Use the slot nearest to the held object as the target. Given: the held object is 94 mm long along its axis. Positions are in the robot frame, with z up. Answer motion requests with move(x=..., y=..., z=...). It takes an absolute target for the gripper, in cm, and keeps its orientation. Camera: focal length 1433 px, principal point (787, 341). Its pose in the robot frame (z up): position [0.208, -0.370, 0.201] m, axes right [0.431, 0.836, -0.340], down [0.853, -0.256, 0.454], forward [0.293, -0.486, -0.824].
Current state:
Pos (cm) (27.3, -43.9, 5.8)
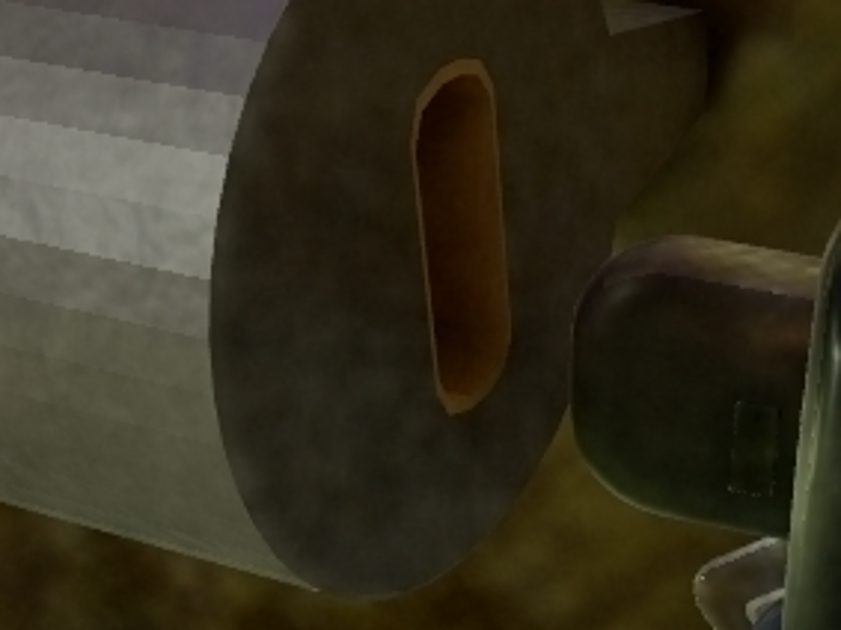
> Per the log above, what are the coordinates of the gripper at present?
(27.3, -43.9, 5.8)
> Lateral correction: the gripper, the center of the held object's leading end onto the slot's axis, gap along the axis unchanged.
move(x=25.9, y=-43.1, z=6.2)
